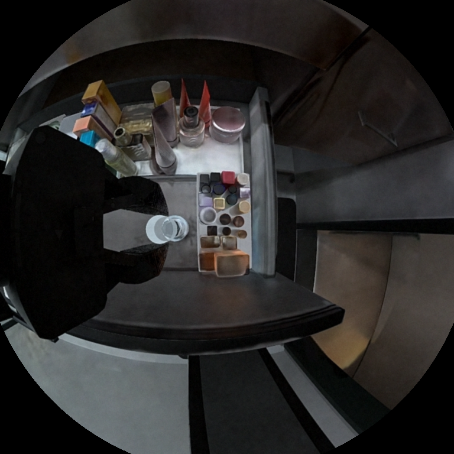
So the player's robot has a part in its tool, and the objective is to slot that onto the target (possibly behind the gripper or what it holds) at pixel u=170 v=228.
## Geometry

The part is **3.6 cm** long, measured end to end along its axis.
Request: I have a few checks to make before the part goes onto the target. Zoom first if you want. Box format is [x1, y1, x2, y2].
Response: [110, 200, 210, 300]
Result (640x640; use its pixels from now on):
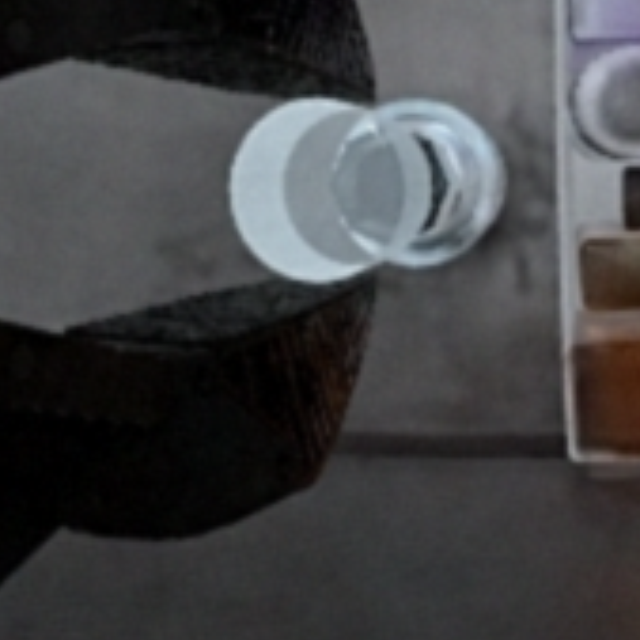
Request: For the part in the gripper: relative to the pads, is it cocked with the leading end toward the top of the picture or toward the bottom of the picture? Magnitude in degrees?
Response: 0 deg
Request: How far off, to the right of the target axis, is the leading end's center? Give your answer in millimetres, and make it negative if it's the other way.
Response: -4.7
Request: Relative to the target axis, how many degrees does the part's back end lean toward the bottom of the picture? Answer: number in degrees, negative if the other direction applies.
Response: 0
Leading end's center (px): (356, 187)
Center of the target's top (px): (388, 185)
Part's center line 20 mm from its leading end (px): (334, 188)
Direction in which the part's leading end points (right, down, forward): [-0.16, 0.00, 0.99]
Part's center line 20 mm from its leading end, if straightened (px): (335, 189)
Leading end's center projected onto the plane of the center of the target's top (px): (367, 186)
